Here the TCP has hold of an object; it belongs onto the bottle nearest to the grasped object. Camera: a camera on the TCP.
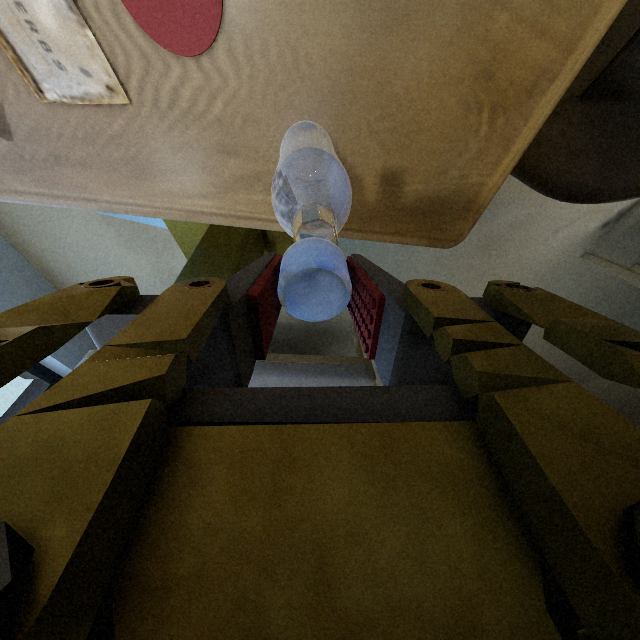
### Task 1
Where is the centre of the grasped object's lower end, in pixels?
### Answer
[313, 269]

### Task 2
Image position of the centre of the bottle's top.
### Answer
[316, 241]

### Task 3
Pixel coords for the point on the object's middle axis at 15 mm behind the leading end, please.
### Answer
[314, 286]

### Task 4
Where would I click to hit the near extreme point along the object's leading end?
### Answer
[311, 236]

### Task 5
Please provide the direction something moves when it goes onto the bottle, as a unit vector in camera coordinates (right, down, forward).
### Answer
[-0.06, -0.75, 0.66]

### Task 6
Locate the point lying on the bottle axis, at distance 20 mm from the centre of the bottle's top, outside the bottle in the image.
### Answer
[318, 261]

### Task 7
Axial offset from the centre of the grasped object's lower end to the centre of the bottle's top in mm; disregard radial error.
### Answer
26.7 mm

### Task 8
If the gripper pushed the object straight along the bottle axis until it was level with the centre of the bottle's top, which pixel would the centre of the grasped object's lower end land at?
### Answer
[312, 241]

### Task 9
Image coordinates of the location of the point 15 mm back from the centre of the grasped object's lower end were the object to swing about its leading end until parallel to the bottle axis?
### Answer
[315, 289]

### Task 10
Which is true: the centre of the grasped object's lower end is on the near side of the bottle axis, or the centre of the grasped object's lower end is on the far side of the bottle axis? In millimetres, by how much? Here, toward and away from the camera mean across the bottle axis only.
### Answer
near side, 0.3 mm
